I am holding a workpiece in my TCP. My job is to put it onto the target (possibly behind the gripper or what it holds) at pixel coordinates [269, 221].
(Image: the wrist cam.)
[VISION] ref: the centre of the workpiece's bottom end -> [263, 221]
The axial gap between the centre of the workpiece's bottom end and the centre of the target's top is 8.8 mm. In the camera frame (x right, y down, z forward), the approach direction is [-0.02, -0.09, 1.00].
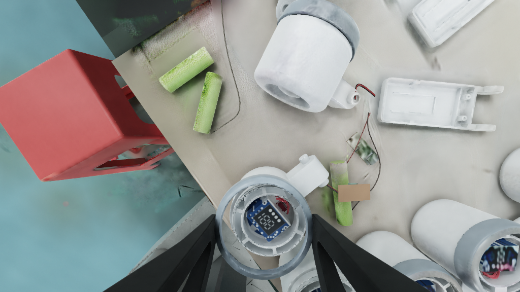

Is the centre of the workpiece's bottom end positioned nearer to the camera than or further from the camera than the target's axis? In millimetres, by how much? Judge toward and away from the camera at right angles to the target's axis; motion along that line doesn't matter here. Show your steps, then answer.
Leading end at [263, 221], target at [269, 221]
Gap along the axis ≈ 8.8 mm
Pushed straight on, it lands at [263, 215]
Its miss has a component of 7.5 px nearer to the camera
Scale that way ≈ 1.4 px/mm
Offset = 7.5 / 1.4 = 5.4 mm
=> Nearer, 5.4 mm
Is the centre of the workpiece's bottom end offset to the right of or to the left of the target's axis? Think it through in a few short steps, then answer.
Leading end at [263, 221], target at [269, 221]
Gap along the axis ≈ 8.8 mm
Pushed straight on, it lands at [263, 215]
Its miss has a component of 6.1 px to the left
Scale that way ≈ 1.46 px/mm
Offset = 6.1 / 1.46 = 4.2 mm
=> Left
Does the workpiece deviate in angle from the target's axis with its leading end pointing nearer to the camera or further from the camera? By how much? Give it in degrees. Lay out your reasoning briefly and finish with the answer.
If it were straight, the workpiece would be seen about 28° from end-on
It's seen about 17° from end-on
Its back end leans 28 - 17 = 11° nearer to the camera, so its leading end points further from the camera
=> Further, 11°
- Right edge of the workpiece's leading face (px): [310, 216]
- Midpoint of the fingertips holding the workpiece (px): [263, 222]
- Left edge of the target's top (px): [232, 226]
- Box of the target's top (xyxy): [232, 185, 307, 256]
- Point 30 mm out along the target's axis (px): [274, 251]
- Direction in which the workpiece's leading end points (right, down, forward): [0.01, 0.11, 0.99]
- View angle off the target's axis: 28°
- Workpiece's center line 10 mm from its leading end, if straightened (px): [264, 230]
